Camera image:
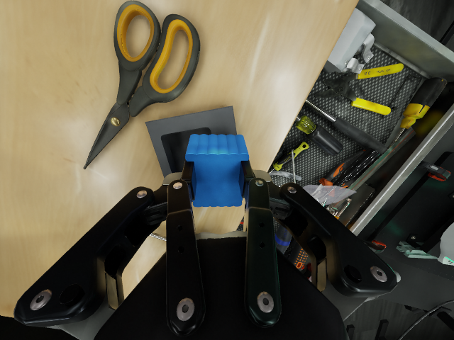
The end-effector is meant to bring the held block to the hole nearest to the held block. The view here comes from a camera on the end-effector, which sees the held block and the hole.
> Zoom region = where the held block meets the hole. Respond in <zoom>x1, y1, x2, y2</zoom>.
<zoom>130, 70, 290, 230</zoom>
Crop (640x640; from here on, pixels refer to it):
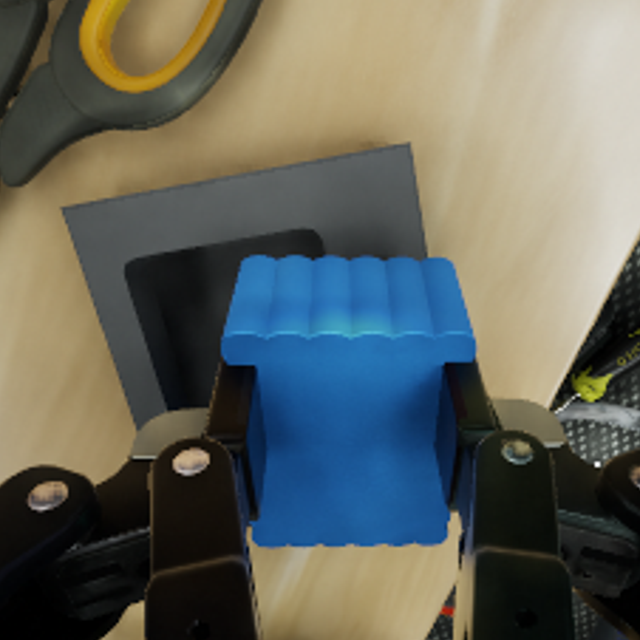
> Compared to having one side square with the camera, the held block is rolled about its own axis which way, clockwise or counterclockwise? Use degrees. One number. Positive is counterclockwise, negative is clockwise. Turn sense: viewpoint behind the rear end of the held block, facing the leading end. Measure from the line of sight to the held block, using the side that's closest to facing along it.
-2
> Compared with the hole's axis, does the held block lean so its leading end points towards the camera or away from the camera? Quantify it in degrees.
Towards, 20 degrees
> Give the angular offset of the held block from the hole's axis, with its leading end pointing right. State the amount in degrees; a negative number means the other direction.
-8
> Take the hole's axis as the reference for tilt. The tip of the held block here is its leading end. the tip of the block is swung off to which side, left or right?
left
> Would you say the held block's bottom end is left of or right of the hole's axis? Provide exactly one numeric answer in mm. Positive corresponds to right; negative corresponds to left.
23
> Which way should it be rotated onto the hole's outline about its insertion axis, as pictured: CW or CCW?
CCW
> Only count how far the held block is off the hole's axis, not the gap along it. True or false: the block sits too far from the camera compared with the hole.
False
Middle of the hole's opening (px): (253, 371)
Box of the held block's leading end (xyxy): [237, 254, 459, 463]
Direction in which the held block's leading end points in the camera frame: [-0.07, -0.66, 0.75]
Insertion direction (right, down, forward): [-0.05, -0.35, 0.94]
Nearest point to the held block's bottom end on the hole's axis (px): (245, 388)
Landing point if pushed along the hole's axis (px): (350, 356)
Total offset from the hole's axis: 26 mm
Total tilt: 21 degrees
